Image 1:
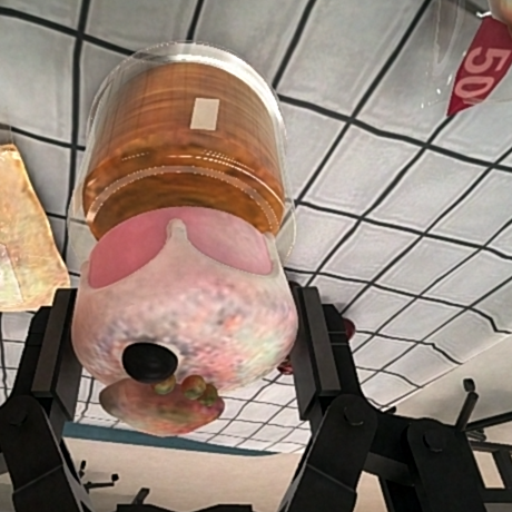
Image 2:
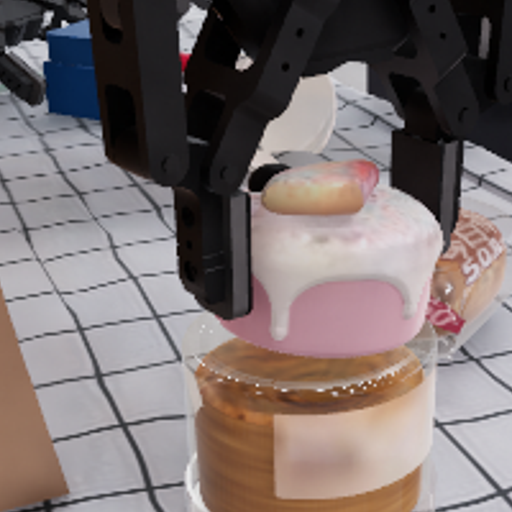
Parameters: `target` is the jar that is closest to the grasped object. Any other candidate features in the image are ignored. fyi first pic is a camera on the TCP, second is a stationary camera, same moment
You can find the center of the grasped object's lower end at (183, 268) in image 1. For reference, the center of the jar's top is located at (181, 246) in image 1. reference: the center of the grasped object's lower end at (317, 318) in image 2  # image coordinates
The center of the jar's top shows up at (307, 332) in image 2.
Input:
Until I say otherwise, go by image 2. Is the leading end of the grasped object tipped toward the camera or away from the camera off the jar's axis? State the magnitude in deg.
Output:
Toward, 3°
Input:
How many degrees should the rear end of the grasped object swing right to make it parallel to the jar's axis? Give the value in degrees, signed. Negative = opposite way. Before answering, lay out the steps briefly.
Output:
Leading end at (317, 318)
50 mm back along its center line: (332, 160)
If it were straight, that would be at (316, 162)
The difference has a component of 15.4 px right
At about 3.44 px/mm, that's 15.4 / 3.44 = 4.5 mm
Its rear end leans asin(4.5 / 50) = 5° that way, so its leading end points left
Final answer: -5
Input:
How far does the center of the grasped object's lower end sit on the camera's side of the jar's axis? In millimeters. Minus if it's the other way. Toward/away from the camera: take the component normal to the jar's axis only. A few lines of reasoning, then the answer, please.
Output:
Image 2: leading end at (317, 318), jar at (307, 332)
Image 1: leading end at (183, 268), jar at (181, 246)
Let g be the gap along the axis, d the offset away from image 2's camera, and s the offset to the right in image 2
s ≈ 3.4 mm
In image 2 it looks 4.5 mm out along the axis: 0.9 g + 0.44 d = 4.5
In image 1 it looks 7.7 mm out along the axis: 0.73 g - 0.56 d + 0.38 s = 7.7
Solving: g = 6.5 mm, d = -3.0 mm
Final answer: +3.0
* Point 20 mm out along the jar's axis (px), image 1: (179, 291)
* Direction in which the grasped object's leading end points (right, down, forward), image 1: [-0.07, -0.80, 0.59]
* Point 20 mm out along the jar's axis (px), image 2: (306, 274)
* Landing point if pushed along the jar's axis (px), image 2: (317, 336)
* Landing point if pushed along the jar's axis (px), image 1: (184, 255)
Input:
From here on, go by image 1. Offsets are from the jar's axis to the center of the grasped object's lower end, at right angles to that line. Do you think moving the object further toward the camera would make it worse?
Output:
No
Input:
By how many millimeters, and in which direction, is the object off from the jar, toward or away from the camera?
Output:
4.3 mm away from the camera
